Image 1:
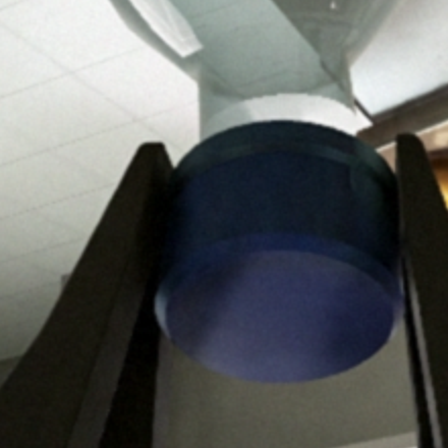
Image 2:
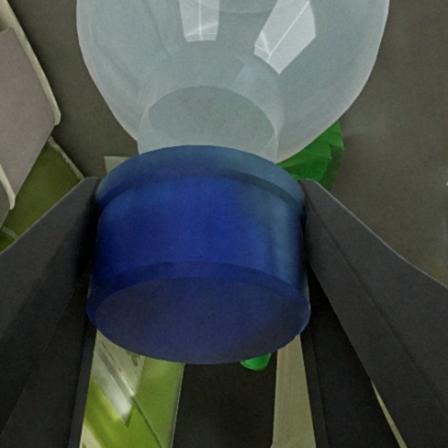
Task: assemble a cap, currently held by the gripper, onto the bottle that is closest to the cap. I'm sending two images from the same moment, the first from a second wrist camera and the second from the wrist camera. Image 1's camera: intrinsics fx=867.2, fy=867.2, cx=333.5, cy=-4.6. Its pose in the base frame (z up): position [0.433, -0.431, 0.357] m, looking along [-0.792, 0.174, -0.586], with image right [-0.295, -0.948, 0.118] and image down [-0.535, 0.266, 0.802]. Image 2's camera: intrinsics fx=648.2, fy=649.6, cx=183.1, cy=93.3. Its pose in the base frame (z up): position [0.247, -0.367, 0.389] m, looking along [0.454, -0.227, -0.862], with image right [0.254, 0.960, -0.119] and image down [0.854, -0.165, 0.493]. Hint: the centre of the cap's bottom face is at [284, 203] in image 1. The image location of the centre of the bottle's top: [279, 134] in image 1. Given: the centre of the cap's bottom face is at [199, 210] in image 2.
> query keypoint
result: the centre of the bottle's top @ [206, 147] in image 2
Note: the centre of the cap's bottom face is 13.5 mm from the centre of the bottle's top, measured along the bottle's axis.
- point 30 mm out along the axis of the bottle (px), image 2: [188, 265]
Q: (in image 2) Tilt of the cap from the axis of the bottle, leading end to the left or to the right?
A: left
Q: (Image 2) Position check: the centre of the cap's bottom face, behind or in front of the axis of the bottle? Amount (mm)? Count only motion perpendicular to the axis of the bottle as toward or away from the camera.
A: 3.5 mm behind
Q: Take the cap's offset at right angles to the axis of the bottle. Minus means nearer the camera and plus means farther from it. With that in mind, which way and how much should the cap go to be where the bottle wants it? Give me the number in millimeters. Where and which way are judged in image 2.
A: -3.5 mm
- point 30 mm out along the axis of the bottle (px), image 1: [296, 321]
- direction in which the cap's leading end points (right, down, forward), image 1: [-0.02, -0.60, 0.80]
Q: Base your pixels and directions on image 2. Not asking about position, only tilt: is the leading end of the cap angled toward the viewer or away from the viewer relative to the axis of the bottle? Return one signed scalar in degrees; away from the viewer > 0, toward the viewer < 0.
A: -17
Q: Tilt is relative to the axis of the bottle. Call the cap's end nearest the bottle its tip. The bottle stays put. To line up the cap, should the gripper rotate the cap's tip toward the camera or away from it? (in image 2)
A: Rotate the tip 17° away from the camera.
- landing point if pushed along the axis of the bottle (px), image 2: [206, 163]
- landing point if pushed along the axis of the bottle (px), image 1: [277, 124]
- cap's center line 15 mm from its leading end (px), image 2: [198, 293]
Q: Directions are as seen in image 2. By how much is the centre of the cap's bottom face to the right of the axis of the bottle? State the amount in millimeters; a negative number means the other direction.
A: +0.4
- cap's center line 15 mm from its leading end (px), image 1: [281, 289]
